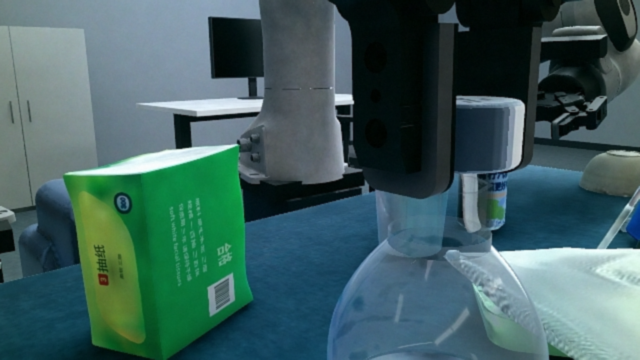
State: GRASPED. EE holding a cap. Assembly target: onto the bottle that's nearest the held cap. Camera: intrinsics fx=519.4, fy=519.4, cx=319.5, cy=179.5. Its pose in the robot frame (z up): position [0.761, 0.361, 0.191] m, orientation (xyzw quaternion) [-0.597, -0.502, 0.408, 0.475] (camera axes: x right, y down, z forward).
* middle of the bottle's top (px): (440, 182)
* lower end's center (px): (456, 162)
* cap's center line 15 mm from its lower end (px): (458, 103)
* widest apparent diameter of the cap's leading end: 124 px
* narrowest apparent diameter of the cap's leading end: 23 px
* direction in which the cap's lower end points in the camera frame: [0.01, 0.98, 0.22]
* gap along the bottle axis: 0.0046 m
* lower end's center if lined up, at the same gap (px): (441, 164)
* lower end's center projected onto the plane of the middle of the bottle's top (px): (455, 180)
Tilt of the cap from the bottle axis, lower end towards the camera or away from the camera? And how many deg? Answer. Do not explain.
0°
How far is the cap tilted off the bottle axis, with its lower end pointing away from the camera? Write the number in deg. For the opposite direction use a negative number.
0
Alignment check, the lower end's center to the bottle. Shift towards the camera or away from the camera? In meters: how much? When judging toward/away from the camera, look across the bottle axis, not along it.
towards, 0.0034 m
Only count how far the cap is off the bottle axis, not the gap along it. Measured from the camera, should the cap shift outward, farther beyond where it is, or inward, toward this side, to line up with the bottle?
Inward
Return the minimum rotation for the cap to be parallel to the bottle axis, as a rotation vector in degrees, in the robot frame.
[0, 0, 0]
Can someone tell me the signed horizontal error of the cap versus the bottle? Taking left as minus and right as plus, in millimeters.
+3.6 mm
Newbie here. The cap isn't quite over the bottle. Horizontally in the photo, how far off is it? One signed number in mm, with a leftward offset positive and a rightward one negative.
-3.6 mm
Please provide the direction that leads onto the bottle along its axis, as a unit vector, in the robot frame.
[0.00, 0.00, -1.00]
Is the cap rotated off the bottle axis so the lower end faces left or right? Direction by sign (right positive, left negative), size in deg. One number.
0
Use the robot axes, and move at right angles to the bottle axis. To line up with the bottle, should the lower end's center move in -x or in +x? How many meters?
+x, 0.0017 m
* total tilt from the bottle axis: 0°
